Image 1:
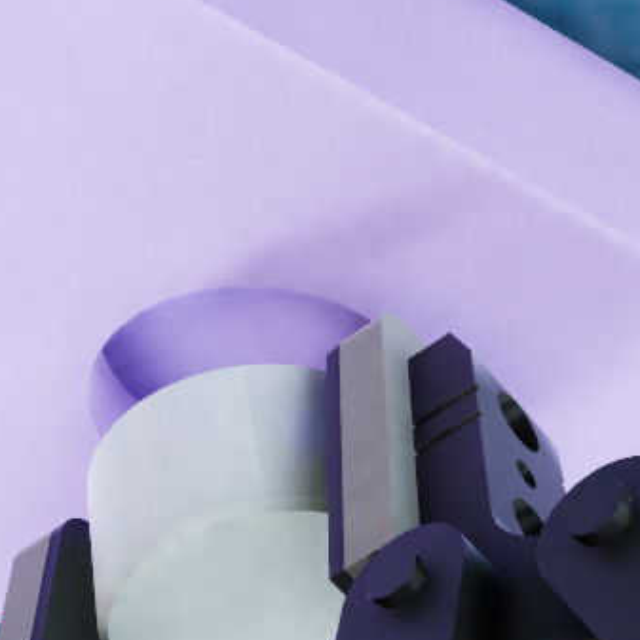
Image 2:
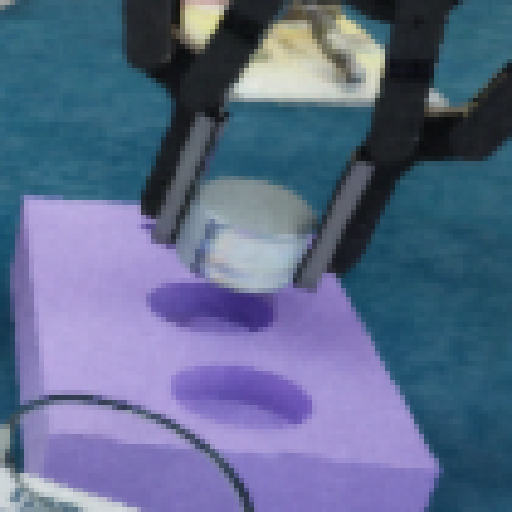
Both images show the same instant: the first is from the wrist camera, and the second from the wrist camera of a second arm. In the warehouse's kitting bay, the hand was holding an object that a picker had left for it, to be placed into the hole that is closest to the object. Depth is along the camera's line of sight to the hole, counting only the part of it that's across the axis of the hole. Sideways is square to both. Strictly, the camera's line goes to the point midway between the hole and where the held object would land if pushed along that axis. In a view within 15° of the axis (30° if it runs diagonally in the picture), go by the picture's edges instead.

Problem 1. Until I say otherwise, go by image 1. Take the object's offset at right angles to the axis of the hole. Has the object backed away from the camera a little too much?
No

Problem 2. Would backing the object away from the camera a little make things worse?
No

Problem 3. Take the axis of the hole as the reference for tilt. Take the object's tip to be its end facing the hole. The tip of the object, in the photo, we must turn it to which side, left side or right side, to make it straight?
right

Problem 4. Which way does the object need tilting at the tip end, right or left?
Right

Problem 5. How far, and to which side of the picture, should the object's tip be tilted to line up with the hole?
9° to the right
